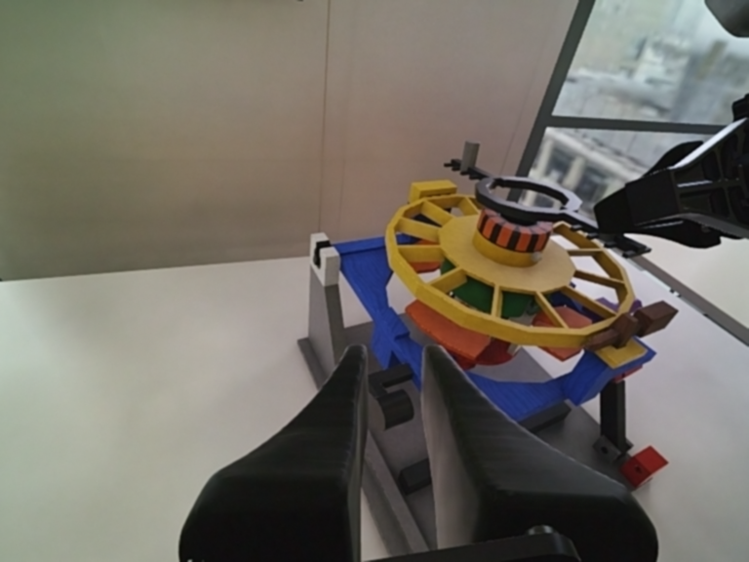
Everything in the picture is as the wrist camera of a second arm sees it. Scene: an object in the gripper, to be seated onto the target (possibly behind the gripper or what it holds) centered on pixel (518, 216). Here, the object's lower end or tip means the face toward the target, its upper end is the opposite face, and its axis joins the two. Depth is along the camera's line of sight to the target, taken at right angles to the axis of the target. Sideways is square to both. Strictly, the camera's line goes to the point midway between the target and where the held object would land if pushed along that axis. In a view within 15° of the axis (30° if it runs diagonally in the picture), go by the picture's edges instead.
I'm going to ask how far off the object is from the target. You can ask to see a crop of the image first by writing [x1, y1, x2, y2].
[380, 60, 680, 360]
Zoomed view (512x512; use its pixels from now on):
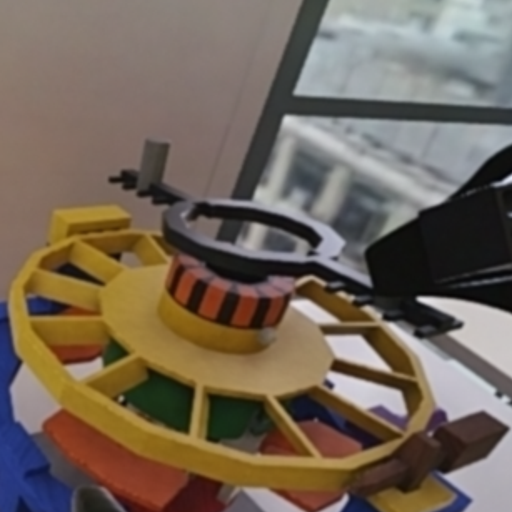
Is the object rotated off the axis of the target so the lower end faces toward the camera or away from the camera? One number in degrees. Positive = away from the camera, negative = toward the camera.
-2
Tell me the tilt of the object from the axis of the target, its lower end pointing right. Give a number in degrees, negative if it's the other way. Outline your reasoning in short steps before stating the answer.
Lower end at [246, 241]
30 mm back along its center line: [263, 183]
If it were straight, that would be at [269, 185]
The difference has a component of 5.6 px left
At about 2.17 px/mm, that's 5.6 / 2.17 = 2.6 mm
Its upper end leans asin(2.6 / 30) = 5° that way, so its lower end points right
So: 5
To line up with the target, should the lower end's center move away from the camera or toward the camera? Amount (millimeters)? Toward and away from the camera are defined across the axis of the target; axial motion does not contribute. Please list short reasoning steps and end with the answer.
Lower end at [246, 241], target at [235, 267]
Gap along the axis ≈ 15.0 mm
Pushed straight on, it lands at [236, 267]
Its miss has a component of 0.6 px toward the camera
Scale that way ≈ 0.78 px/mm
Offset = 0.6 / 0.78 = 0.8 mm
So: away, 0.8 mm
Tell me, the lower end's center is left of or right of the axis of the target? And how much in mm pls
right, 0.3 mm
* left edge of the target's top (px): [178, 249]
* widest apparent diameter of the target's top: 123 px
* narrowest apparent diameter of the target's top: 47 px
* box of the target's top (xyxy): [177, 240, 295, 297]
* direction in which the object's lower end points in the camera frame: [-0.07, 0.84, 0.54]
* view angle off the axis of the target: 67°
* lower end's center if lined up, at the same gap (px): [246, 241]
